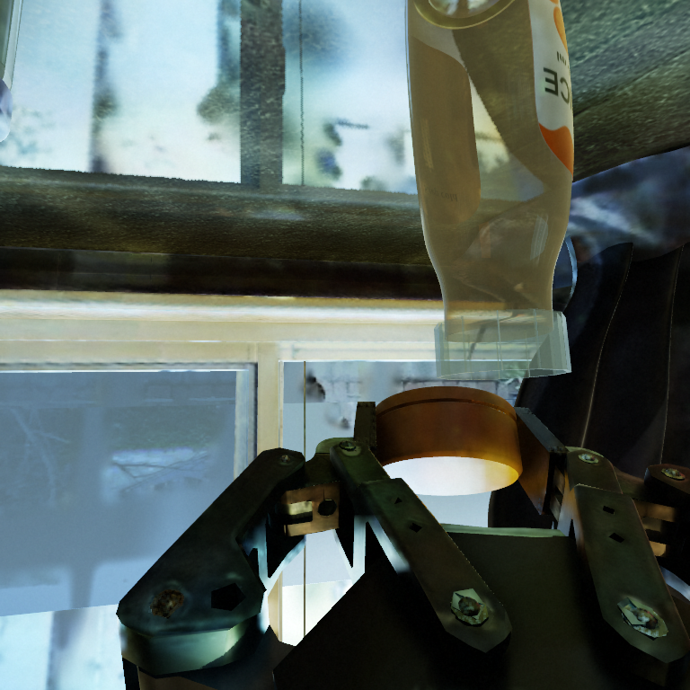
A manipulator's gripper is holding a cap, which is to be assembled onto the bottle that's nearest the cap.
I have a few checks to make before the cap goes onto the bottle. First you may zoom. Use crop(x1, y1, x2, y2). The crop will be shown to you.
crop(310, 220, 680, 590)
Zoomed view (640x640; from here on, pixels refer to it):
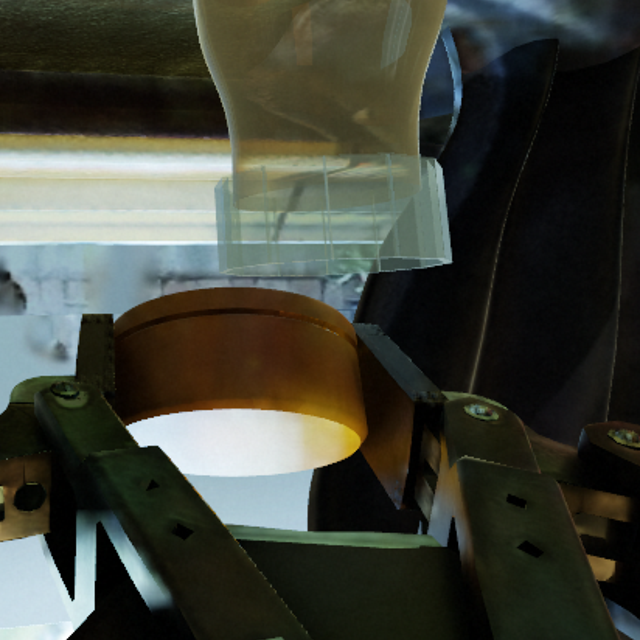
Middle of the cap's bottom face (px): [225, 340]
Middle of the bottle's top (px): [330, 268]
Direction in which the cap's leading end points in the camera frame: [0.06, -0.83, 0.55]
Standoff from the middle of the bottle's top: 15 mm
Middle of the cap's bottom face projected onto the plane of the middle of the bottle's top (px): [221, 272]
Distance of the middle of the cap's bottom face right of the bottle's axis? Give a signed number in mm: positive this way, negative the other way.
-23
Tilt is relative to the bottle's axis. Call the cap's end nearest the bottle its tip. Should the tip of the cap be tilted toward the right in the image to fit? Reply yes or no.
yes
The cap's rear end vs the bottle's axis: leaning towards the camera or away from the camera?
Towards
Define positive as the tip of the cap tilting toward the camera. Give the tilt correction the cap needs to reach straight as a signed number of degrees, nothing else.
25
